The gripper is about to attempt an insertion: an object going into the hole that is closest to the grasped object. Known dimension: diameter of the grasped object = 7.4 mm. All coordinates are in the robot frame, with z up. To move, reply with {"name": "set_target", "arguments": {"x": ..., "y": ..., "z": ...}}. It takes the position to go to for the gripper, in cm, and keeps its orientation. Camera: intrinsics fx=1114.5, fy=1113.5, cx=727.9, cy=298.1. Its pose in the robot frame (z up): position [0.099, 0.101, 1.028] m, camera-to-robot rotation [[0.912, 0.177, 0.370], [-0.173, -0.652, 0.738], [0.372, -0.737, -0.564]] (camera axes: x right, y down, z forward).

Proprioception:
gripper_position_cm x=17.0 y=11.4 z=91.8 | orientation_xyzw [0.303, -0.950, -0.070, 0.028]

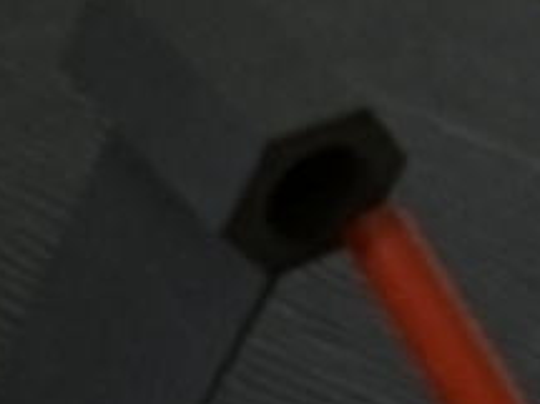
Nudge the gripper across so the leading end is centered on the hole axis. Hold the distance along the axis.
{"name": "set_target", "arguments": {"x": 16.6, "y": 11.1, "z": 92.1}}
